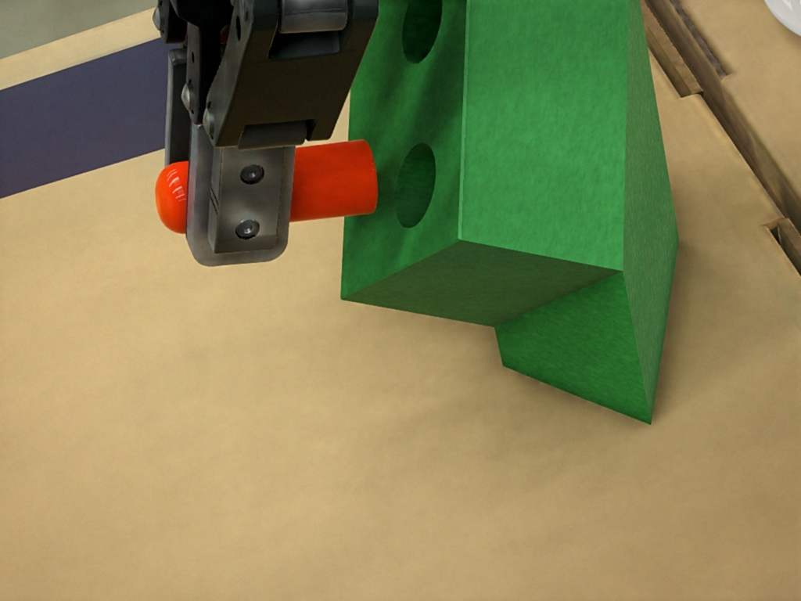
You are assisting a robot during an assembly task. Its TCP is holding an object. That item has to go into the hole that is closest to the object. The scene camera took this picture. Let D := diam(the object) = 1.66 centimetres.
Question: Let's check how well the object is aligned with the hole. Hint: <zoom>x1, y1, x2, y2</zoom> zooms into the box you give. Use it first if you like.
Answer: <zoom>50, 0, 480, 430</zoom>
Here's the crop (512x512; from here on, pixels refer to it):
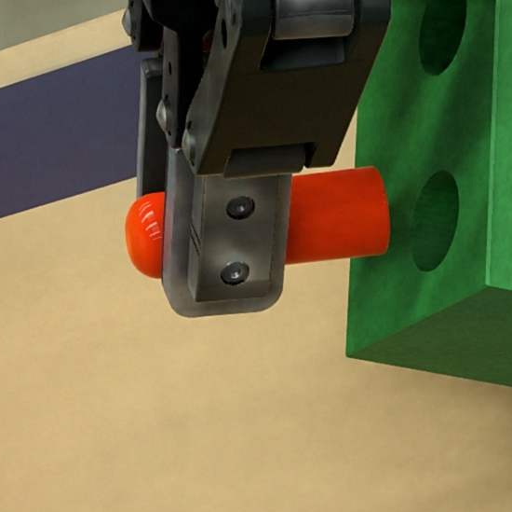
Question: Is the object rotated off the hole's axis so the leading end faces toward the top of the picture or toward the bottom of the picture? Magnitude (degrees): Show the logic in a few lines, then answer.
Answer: Leading end at (379, 210)
30 mm back along its center line: (222, 228)
If it were straight, that would be at (233, 180)
The difference has a component of 49.1 px toward the bottom of the picture
At about 5.43 px/mm, that's 49.1 / 5.43 = 9.0 mm
Its tail end leans asin(9.0 / 30) = 17° that way, so its leading end points toward the top of the picture
Answer: Up, 17°
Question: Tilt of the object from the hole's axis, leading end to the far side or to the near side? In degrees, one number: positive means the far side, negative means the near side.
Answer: -11
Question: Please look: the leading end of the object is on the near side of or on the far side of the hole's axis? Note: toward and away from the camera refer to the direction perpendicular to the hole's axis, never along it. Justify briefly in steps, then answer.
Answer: Leading end at (379, 210), hole at (434, 221)
Gap along the axis ≈ 8.0 mm
Pushed straight in, it lands at (417, 217)
Its miss has a component of 17.7 px to the far side
Scale that way ≈ 2.3 px/mm
Offset = 17.7 / 2.3 = 7.7 mm
Answer: Far side
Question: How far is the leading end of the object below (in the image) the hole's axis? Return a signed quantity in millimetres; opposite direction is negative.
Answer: 0.0
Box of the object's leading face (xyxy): [368, 165, 390, 254]
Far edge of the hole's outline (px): (412, 216)
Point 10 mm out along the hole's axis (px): (386, 211)
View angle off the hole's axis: 64°
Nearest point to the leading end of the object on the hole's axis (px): (396, 213)
